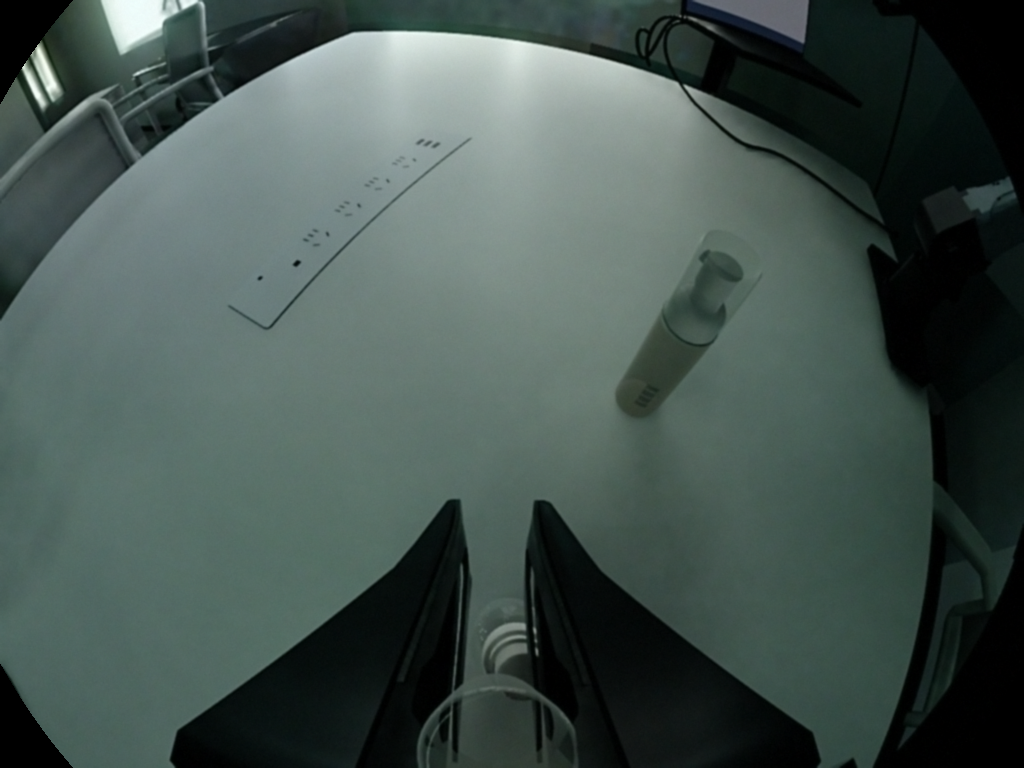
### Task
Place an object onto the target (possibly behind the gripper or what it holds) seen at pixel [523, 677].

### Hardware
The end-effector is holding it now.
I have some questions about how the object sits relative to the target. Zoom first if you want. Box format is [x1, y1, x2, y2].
[430, 598, 600, 768]
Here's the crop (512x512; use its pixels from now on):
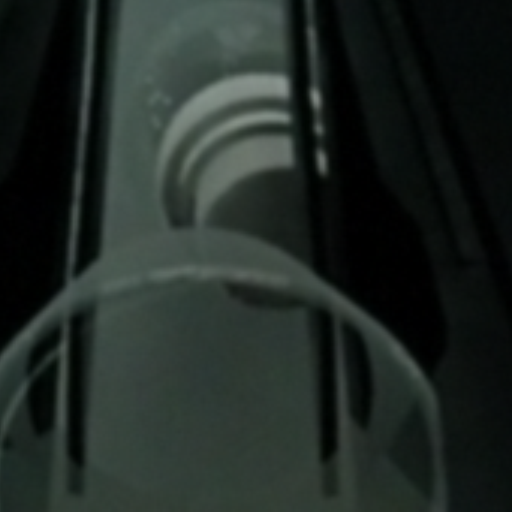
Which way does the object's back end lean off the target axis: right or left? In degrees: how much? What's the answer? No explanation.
Right, 2°
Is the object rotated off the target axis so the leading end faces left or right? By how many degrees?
Left, 2°
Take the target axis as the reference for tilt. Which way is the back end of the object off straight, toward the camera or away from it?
Toward the camera, by 11°.
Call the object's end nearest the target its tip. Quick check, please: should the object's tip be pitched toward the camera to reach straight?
Yes
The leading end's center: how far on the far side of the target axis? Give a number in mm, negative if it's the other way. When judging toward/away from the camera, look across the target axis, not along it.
8
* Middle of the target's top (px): (281, 240)
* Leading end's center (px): (197, 365)
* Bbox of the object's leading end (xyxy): [42, 227, 352, 499]
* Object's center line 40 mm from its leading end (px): (207, 479)
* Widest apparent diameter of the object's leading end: 310 px
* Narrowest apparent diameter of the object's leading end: 270 px
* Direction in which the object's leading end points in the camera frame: [-0.05, 0.63, 0.78]
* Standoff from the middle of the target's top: 7 mm
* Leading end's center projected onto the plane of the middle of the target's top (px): (196, 340)
